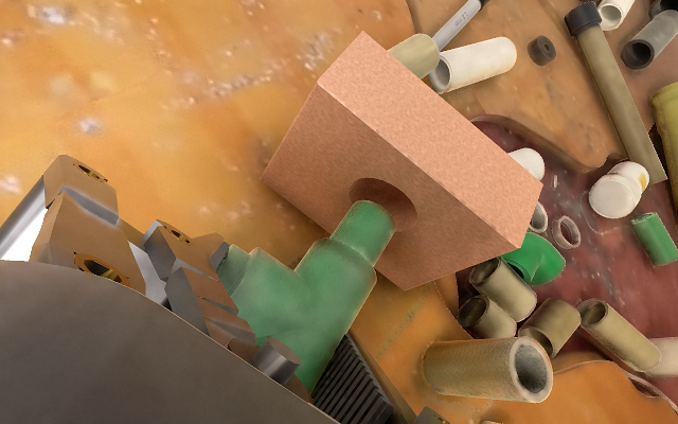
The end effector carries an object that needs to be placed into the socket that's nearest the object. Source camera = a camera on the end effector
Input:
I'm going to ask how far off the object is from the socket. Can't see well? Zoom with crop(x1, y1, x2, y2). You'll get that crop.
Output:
crop(230, 130, 470, 370)
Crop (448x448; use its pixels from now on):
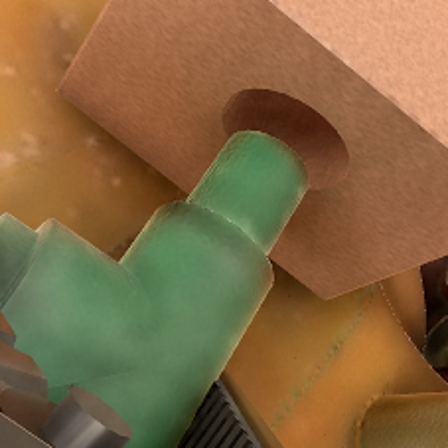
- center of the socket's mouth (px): [283, 141]
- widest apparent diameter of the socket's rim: 141 px
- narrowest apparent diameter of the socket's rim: 80 px
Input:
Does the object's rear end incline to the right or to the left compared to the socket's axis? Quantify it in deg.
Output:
left, 1°
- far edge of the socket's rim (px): [264, 173]
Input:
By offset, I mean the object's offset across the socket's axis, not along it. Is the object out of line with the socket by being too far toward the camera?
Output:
No
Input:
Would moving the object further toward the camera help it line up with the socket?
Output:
Yes
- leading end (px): [269, 162]
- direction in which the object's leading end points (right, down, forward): [0.49, -0.70, 0.51]
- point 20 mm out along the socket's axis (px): [240, 212]
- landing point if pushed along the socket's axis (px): [275, 152]
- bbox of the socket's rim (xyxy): [222, 88, 349, 189]
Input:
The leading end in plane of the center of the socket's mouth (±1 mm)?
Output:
no
